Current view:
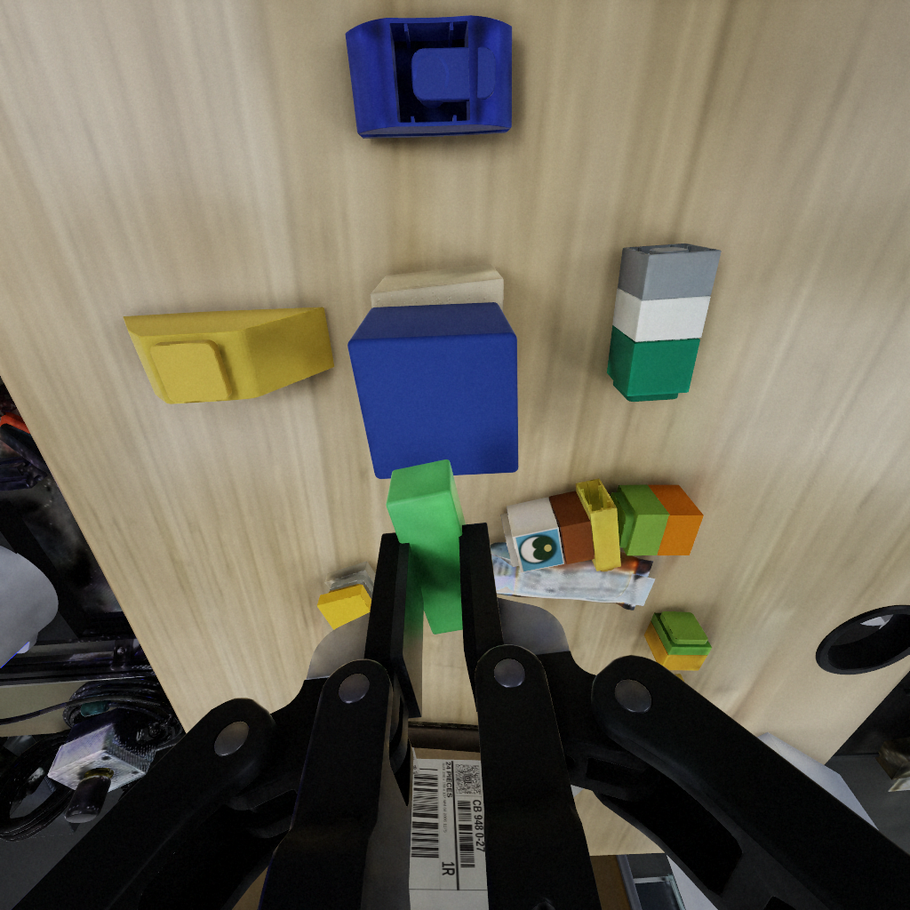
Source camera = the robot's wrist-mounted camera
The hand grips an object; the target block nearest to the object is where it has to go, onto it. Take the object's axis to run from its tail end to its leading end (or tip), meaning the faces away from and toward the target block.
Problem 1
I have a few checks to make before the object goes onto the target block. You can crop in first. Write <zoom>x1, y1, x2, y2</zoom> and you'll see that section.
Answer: <zoom>180, 150, 670, 640</zoom>
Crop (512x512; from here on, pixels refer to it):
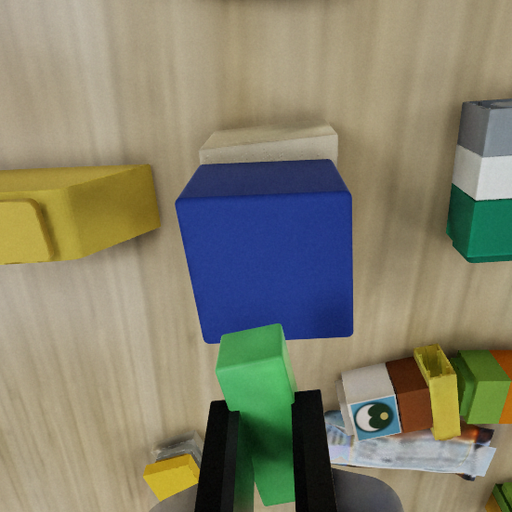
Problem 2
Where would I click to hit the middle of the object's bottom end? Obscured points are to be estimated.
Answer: (272, 401)
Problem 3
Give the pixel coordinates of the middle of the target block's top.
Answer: (271, 276)
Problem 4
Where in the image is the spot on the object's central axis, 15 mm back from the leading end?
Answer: (272, 440)
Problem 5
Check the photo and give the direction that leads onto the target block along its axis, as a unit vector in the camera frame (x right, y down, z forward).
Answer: [-0.04, -0.51, 0.86]
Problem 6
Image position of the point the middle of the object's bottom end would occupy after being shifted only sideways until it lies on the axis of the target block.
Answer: (273, 334)
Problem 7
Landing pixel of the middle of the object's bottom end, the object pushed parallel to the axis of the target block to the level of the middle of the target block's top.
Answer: (270, 334)
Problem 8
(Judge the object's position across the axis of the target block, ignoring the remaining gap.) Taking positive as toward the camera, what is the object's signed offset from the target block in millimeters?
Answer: -21.6 mm
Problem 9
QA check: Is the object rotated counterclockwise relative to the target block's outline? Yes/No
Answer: Yes
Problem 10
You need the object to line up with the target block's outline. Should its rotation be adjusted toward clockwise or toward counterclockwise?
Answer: It should be adjusted toward clockwise.
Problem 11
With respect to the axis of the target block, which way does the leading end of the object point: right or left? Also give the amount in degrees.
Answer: 0 deg
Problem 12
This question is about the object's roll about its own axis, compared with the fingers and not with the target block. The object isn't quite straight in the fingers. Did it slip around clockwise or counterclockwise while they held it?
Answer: It slipped around counterclockwise, 5 degrees.
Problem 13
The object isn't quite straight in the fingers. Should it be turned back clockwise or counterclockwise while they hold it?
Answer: It should be turned back clockwise, 5 degrees.
